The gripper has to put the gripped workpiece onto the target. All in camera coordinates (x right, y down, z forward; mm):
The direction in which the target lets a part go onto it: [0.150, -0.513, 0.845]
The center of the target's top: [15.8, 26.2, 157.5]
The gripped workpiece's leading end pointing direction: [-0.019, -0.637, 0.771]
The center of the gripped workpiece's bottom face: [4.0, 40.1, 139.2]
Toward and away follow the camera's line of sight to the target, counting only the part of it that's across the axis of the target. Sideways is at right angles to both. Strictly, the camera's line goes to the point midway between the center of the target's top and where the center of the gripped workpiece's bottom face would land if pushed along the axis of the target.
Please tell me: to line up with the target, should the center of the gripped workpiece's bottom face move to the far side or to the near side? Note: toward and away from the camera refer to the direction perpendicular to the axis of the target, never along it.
near side
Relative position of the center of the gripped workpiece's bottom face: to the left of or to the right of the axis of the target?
left
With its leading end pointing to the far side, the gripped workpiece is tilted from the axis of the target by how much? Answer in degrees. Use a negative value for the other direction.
-8
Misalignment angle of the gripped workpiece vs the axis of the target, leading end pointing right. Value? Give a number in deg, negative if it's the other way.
-10
